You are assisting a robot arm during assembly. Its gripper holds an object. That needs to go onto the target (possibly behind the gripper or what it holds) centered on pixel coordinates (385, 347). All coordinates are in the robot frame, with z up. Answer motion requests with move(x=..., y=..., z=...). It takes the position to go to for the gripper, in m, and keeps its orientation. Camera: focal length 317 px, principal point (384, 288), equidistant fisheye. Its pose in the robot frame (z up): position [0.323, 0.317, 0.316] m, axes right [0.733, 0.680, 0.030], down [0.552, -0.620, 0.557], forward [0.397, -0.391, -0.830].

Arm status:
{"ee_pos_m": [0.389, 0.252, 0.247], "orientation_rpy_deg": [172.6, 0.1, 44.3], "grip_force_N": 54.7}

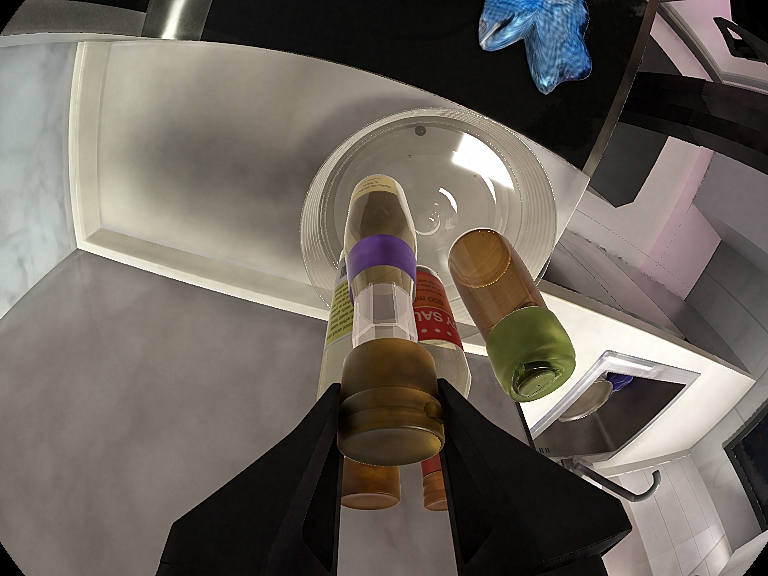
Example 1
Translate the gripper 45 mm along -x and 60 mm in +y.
move(x=0.344, y=0.312, z=0.247)

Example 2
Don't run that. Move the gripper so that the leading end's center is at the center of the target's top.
move(x=0.391, y=0.248, z=0.232)
